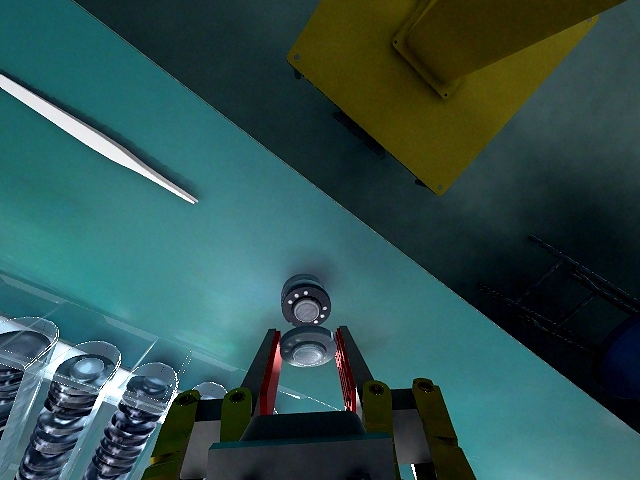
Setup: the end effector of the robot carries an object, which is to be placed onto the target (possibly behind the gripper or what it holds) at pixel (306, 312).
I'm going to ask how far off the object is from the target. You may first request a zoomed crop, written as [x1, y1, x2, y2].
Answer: [260, 280, 360, 380]
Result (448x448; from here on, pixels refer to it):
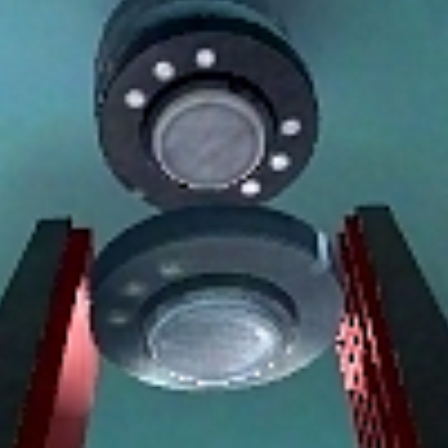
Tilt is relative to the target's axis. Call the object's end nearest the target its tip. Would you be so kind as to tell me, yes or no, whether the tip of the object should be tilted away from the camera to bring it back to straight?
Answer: Yes
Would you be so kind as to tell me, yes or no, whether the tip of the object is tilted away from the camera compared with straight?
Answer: No
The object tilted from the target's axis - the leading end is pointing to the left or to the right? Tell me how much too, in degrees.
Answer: 0°
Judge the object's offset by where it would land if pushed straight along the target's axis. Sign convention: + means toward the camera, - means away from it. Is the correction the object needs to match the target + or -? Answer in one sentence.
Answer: The correction is +.
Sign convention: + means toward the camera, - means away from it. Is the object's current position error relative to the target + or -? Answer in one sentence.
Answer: The error is -.
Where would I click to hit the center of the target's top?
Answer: (210,145)
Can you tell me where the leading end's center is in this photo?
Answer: (216,284)
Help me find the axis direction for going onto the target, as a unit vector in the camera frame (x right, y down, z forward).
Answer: [-0.07, -0.33, 0.94]
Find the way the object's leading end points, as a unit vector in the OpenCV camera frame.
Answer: [-0.07, -0.54, 0.84]
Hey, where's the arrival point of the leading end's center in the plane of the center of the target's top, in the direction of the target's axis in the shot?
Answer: (212,180)
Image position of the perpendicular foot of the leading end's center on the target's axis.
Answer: (213,244)
